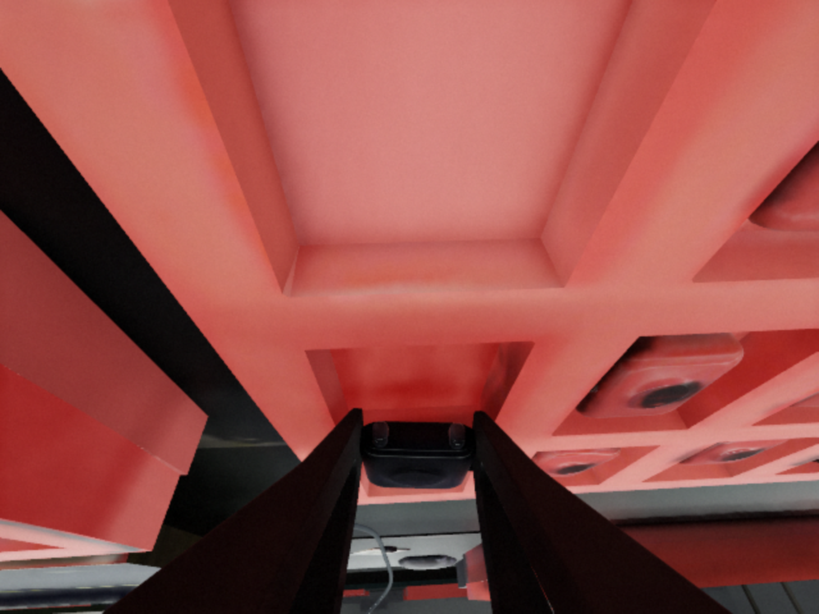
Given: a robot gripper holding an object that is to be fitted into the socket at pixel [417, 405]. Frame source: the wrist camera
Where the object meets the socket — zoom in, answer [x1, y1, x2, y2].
[270, 200, 660, 590]
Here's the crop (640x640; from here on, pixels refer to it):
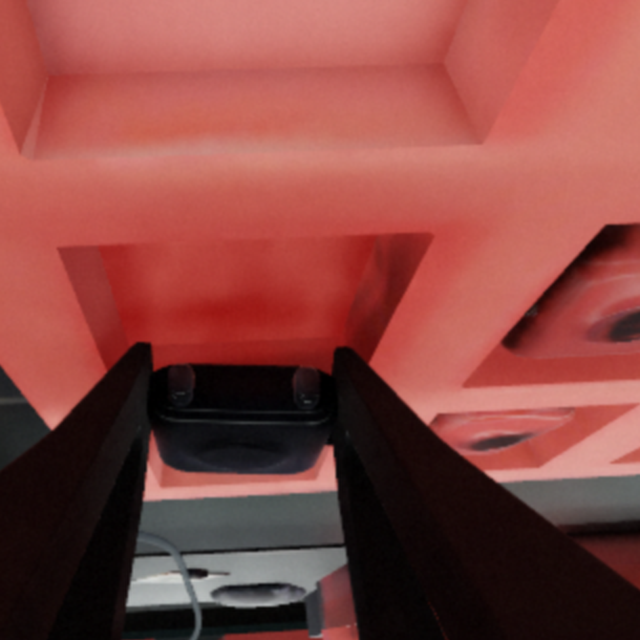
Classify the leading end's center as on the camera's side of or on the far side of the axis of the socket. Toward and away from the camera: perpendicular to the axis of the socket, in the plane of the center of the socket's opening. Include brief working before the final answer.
Leading end at (240, 402), socket at (241, 337)
Gap along the axis ≈ 1.4 mm
Pushed straight in, it lands at (240, 395)
Its miss has a component of 57.0 px away from the camera
Scale that way ≈ 2.05 px/mm
Offset = 57.0 / 2.05 = 27.8 mm
=> Far side
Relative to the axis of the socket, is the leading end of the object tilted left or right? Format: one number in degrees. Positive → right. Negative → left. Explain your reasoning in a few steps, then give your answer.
Leading end at (240, 402)
10 mm back along its center line: (240, 456)
If it were straight, that would be at (243, 456)
The difference has a component of 3.6 px left
At about 5.24 px/mm, that's 3.6 / 5.24 = 0.7 mm
Its tail end leans asin(0.7 / 10) = 4° that way, so its leading end points right
=> 4
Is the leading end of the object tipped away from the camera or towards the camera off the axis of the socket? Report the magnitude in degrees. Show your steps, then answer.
If it were straight, the object would be seen about 72° from end-on
It's seen about 71° from end-on
Its tail end leans 72 - 71 = 1° towards the camera, so its leading end points away from the camera
=> Away, 1 degree
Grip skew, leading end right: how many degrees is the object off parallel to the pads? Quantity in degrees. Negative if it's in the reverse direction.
0
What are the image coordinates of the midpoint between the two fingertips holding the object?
(242, 370)
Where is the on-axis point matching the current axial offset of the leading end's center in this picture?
(242, 346)
